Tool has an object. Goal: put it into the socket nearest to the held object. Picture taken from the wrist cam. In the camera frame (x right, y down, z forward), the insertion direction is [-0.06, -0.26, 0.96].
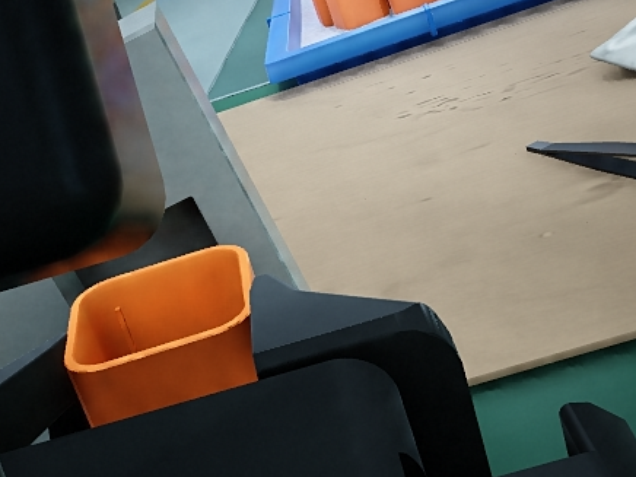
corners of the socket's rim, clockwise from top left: (46, 269), (191, 195), (273, 343), (133, 413)
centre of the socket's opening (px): (161, 307)
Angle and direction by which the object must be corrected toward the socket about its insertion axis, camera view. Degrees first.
10° counterclockwise
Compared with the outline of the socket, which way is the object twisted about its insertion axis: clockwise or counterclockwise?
It's twisted clockwise.
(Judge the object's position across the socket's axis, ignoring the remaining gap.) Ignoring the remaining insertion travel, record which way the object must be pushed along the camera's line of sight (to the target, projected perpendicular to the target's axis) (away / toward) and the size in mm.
Away, 2.6 mm
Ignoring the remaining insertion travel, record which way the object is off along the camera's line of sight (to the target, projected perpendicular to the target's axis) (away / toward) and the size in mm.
Toward, 2.6 mm
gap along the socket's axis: 25.8 mm
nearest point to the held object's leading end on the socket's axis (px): (161, 358)
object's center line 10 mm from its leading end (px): (190, 372)
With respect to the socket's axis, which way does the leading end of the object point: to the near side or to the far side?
near side
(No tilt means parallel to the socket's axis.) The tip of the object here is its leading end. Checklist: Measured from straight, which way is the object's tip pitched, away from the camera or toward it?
The tip is pitched 5° toward the camera.
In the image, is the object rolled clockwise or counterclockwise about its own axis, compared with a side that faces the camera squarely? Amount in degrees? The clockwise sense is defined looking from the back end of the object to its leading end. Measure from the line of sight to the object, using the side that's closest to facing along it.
16° counterclockwise
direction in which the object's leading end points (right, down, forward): [-0.06, -0.34, 0.94]
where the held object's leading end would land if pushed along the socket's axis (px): (186, 294)
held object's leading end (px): (189, 345)
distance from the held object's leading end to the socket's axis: 5.7 mm
